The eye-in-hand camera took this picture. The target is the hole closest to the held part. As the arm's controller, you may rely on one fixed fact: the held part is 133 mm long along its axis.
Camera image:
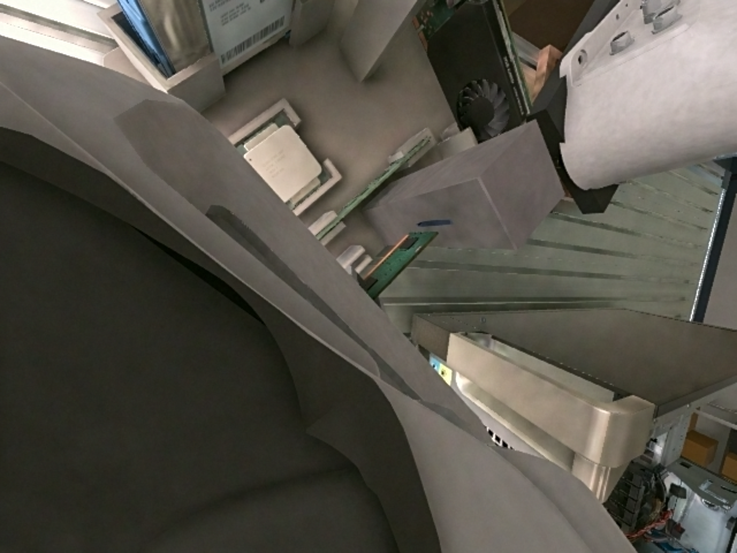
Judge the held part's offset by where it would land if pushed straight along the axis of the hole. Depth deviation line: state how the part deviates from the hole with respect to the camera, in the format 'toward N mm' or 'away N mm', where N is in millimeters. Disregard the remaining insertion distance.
away 8 mm
